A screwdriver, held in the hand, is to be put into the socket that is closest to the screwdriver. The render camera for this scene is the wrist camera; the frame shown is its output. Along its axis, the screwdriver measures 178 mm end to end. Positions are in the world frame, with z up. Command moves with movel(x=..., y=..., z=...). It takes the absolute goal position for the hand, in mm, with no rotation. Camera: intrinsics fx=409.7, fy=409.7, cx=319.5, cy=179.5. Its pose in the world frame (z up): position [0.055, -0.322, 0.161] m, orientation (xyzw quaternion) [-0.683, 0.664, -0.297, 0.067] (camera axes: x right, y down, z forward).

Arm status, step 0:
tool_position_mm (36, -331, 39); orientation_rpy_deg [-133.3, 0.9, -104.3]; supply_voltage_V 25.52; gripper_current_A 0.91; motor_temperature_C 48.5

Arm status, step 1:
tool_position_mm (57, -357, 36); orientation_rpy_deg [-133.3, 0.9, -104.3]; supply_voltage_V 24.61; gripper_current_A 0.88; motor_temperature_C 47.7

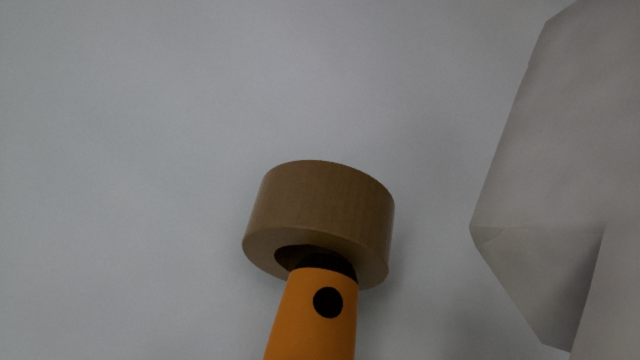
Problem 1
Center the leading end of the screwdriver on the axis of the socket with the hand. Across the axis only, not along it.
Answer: movel(x=58, y=-354, z=29)
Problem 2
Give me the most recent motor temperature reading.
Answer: 47.7 C
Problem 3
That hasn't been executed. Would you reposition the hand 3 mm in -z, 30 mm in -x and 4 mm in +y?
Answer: movel(x=27, y=-353, z=33)
